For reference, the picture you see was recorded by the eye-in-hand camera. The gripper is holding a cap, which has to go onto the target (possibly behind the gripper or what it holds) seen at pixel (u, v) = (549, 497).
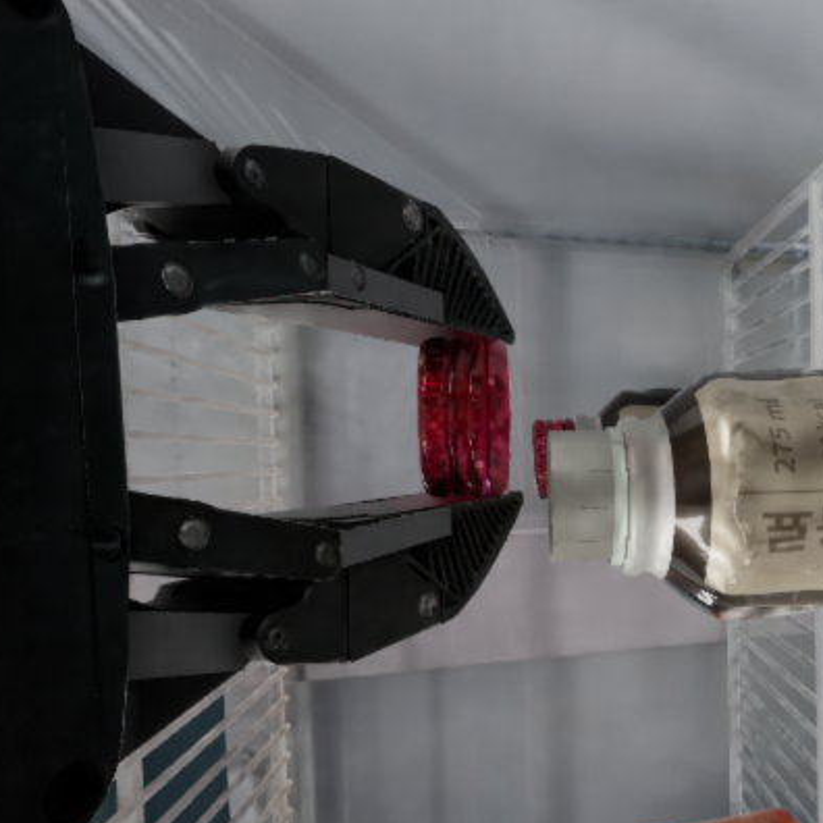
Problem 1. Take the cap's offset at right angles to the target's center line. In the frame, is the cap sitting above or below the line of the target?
Above
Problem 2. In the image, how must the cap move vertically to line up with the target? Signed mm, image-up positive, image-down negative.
-19.7 mm
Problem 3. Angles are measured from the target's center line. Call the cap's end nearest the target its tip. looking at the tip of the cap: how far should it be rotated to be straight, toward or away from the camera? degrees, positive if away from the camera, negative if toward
-4.5°
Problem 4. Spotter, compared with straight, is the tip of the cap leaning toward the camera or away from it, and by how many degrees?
Away from the camera, 4.5°
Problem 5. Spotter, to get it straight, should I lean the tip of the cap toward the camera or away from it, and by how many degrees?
Toward the camera, 4.5°
